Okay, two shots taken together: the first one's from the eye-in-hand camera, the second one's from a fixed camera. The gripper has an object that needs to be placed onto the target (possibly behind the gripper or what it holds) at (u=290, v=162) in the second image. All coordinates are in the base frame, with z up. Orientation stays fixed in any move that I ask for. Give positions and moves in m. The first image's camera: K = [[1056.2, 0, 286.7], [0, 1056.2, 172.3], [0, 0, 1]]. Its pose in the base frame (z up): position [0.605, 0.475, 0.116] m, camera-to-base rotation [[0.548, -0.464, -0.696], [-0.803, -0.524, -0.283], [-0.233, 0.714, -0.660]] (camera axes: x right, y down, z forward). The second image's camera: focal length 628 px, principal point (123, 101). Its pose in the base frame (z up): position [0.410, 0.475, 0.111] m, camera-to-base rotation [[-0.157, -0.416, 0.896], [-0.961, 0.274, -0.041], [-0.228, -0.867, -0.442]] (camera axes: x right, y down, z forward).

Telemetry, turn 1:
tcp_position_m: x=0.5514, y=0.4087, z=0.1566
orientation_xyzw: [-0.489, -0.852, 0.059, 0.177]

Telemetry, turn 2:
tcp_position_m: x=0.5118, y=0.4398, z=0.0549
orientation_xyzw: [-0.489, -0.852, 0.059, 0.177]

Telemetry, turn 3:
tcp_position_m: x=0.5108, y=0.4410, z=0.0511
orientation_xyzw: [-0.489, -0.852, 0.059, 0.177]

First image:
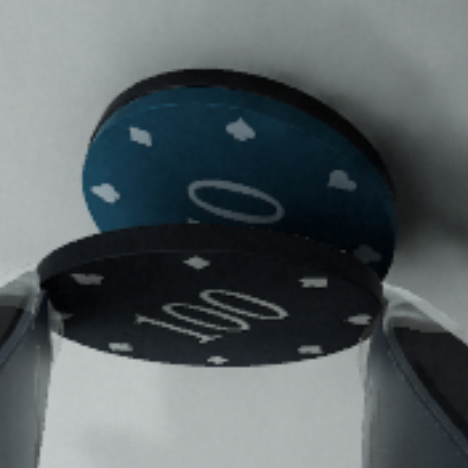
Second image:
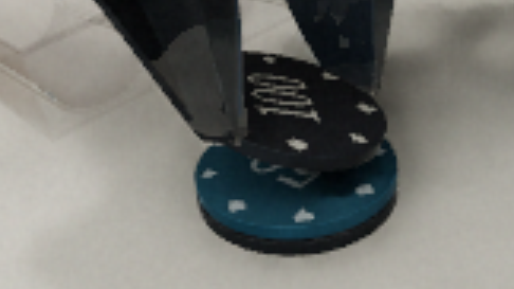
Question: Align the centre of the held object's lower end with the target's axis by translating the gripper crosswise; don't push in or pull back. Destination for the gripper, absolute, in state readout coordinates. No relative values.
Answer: x=0.5093, y=0.4405, z=0.0511

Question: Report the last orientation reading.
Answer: [-0.489, -0.852, 0.059, 0.177]

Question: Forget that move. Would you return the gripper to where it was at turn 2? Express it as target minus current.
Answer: x=0.0010, y=-0.0012, z=0.0038
